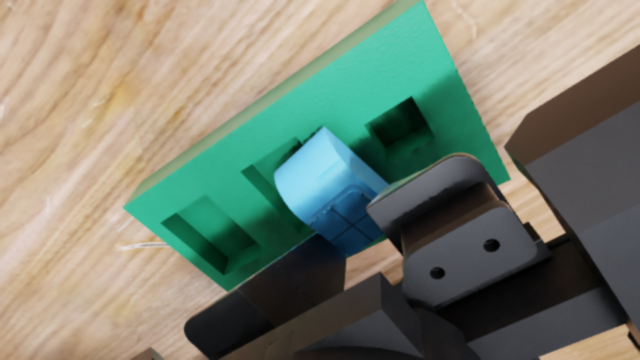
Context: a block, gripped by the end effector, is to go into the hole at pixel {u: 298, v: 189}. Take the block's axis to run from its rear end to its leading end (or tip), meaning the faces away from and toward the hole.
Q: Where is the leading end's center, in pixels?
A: [336, 181]

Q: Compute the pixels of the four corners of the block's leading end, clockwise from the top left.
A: [274, 172], [324, 125], [396, 191], [347, 228]

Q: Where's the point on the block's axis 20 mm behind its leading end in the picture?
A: [339, 209]

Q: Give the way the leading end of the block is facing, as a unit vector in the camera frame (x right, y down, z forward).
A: [-0.01, -0.55, 0.83]

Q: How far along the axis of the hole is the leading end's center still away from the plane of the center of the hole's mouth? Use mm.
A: 11.3 mm

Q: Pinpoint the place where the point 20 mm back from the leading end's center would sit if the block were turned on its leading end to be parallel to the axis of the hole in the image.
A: [338, 209]

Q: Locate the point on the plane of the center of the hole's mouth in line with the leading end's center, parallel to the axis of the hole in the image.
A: [335, 168]

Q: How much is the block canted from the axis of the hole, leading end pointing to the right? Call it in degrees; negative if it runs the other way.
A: -1

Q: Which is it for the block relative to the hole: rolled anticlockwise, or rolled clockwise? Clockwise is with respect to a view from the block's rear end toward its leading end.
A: anticlockwise

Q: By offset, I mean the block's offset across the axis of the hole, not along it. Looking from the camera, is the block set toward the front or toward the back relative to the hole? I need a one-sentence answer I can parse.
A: It is set toward the front.

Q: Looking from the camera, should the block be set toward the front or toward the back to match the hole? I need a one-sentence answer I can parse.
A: It should be set toward the back.

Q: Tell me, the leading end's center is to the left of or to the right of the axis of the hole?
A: right

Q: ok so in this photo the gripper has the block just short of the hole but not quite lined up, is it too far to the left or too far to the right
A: too far to the right

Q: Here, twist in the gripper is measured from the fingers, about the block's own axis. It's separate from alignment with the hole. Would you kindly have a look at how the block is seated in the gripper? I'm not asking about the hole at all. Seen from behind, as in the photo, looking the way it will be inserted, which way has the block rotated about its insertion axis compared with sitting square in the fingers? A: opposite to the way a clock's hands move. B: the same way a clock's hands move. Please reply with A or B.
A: A

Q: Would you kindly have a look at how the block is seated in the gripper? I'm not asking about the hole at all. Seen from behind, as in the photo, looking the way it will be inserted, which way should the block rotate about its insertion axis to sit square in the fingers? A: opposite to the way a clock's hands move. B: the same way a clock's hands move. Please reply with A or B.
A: B
